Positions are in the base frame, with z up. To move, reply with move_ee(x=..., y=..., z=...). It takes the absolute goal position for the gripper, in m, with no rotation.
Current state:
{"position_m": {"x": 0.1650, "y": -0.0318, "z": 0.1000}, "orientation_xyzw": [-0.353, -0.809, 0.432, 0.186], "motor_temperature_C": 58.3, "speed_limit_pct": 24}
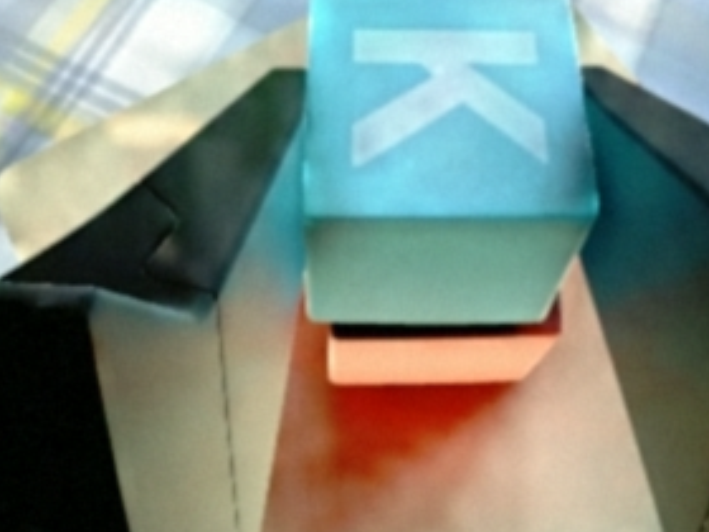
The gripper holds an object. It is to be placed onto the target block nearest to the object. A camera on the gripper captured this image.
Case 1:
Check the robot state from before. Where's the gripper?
{"x": 0.1650, "y": -0.0318, "z": 0.1000}

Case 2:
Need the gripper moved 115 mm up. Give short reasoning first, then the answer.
Now at {"x": 0.1650, "y": -0.0318, "z": 0.1000}
Move by {"x": 0.0000, "y": 0.0000, "z": 0.1150}
x: 0.1650 + 0.0000 = 0.1650
y: -0.0318 + 0.0000 = -0.0318
z: 0.1000 + 0.1150 = 0.2150
Answer: move_ee(x=0.1650, y=-0.0318, z=0.2150)
